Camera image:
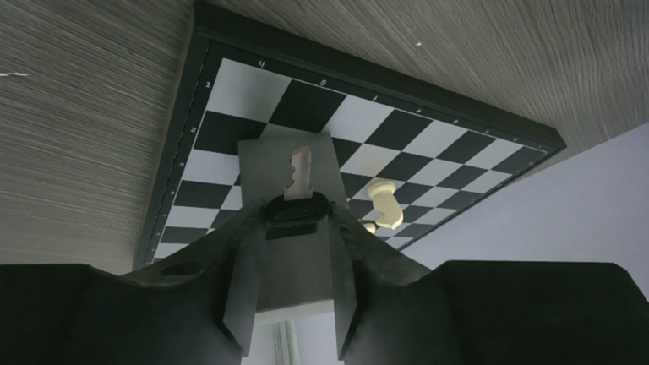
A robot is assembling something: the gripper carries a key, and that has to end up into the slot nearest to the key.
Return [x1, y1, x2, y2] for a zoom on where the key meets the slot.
[200, 70, 440, 310]
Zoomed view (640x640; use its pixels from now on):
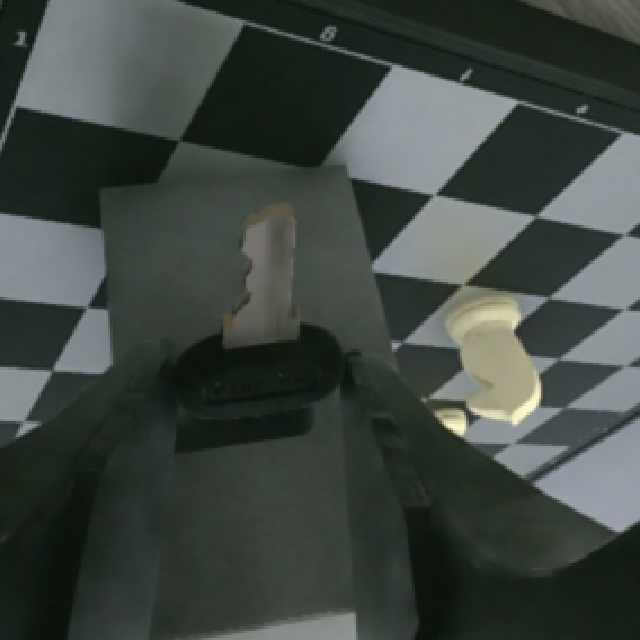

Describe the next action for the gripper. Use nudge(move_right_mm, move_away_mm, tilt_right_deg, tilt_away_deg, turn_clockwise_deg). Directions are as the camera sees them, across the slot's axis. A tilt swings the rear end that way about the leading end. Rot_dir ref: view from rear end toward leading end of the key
nudge(-4.3, 9.5, 0, 6, 0)

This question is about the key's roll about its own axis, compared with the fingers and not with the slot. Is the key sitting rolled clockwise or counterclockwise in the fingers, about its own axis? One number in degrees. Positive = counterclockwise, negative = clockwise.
9

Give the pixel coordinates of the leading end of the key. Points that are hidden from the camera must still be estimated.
x=259, y=403

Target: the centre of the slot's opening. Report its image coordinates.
x=236, y=419

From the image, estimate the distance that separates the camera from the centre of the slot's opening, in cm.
18.8 cm

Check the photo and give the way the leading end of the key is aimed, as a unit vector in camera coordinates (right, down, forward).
[-0.08, 0.43, 0.90]

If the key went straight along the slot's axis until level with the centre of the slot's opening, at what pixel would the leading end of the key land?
x=259, y=463

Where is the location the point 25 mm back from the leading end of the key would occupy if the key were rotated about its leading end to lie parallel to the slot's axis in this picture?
x=258, y=331

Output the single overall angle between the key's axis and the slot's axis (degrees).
6
